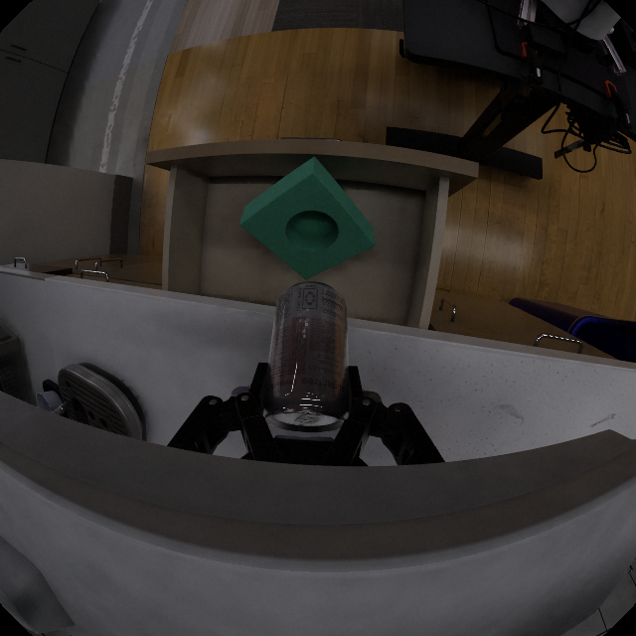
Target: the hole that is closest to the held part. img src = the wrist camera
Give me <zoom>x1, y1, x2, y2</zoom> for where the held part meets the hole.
<zoom>150, 120, 510, 480</zoom>
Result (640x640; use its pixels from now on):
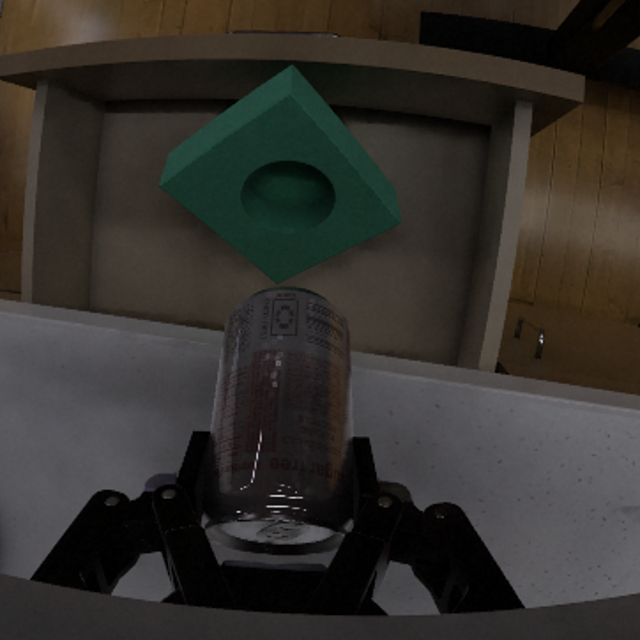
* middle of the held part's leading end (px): x=288, y=318
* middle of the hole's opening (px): x=288, y=198
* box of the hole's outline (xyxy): [240, 160, 335, 232]
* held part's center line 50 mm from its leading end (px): x=283, y=412
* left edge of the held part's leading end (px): x=238, y=315
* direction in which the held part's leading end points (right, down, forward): [0.03, -0.82, 0.57]
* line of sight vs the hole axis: 39°
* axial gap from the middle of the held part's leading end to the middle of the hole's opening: 106 mm
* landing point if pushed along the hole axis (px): x=293, y=180
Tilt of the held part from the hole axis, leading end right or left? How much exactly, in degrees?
right, 1°
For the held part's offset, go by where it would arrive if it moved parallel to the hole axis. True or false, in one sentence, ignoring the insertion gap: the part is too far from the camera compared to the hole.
False, it is not too far from the camera.
